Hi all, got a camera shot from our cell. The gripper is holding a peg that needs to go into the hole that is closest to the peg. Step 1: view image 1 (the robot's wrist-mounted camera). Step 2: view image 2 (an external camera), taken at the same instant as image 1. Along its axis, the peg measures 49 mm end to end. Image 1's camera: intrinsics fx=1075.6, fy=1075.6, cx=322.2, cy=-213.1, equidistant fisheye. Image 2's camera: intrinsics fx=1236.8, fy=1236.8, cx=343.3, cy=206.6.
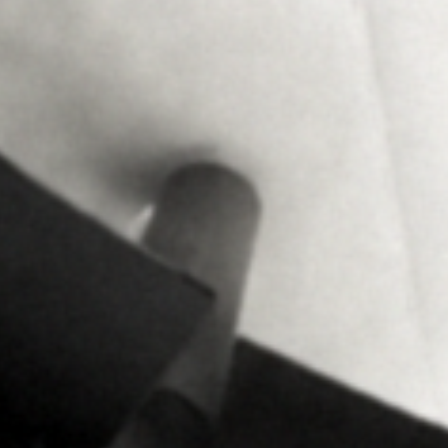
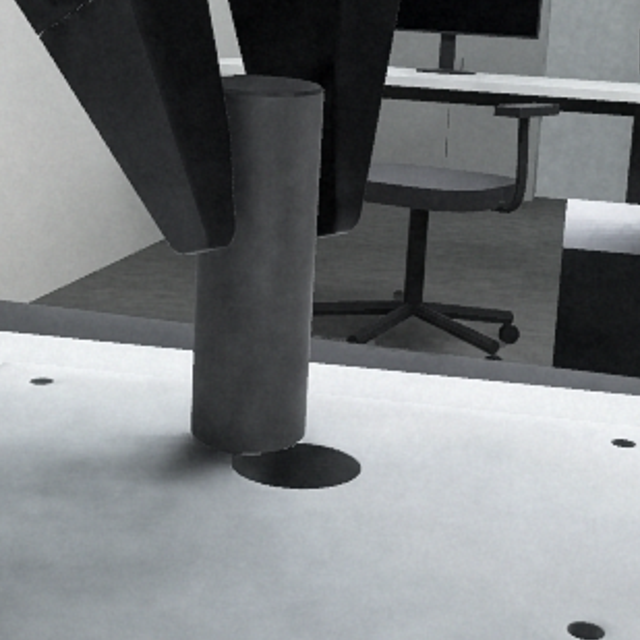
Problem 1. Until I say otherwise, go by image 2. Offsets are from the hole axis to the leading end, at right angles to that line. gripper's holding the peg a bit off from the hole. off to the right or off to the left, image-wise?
to the left
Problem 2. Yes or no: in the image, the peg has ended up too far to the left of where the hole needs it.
Yes
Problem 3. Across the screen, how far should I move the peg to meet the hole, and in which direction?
6.8 mm to the right
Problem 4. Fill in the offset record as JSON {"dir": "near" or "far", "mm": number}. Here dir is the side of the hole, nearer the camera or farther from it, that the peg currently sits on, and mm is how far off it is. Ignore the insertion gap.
{"dir": "far", "mm": 8.0}
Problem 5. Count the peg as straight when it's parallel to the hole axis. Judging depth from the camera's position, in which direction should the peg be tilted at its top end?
Away from the camera's position
